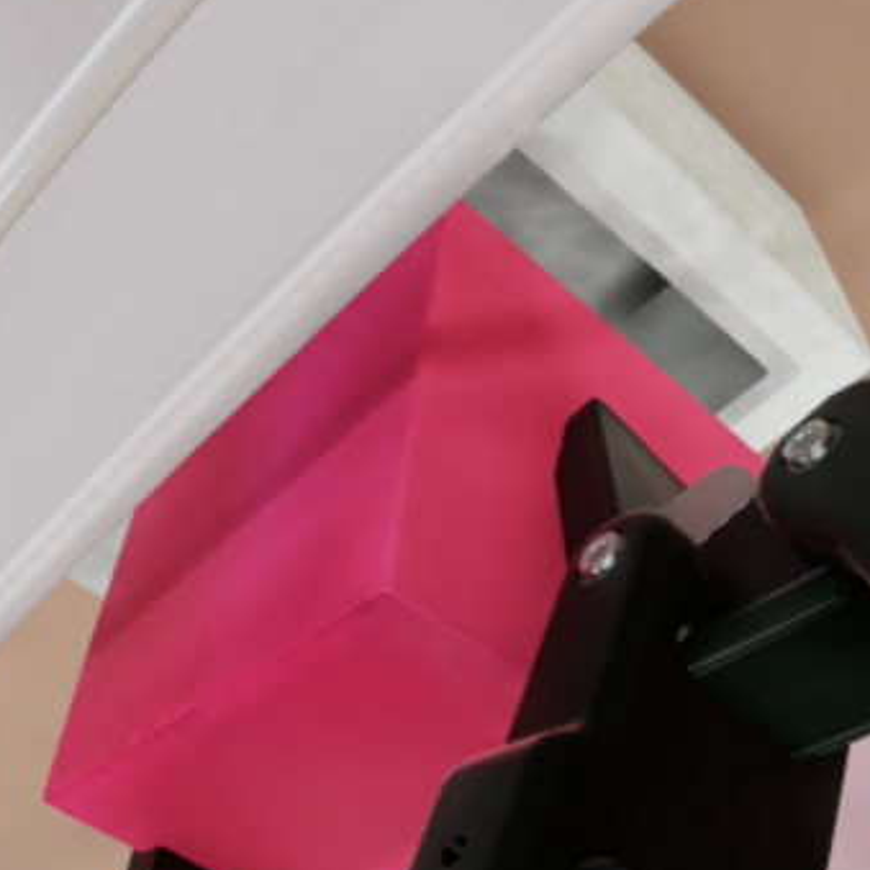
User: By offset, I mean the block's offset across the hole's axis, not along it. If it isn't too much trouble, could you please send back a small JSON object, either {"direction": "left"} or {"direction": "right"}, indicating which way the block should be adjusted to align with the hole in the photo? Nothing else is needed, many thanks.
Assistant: {"direction": "right"}

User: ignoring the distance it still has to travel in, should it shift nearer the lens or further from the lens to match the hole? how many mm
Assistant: nearer the lens, 5 mm

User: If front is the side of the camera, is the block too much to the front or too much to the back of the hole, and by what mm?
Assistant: Too much to the back, 5 mm.

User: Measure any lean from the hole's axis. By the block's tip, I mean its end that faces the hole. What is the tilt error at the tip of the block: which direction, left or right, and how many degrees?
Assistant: Right, 8°

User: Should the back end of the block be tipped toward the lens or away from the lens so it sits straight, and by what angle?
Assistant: Toward the lens, 2°

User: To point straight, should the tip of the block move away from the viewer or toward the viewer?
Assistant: away

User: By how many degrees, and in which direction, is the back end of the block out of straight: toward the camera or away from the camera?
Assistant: 2°, away from the camera
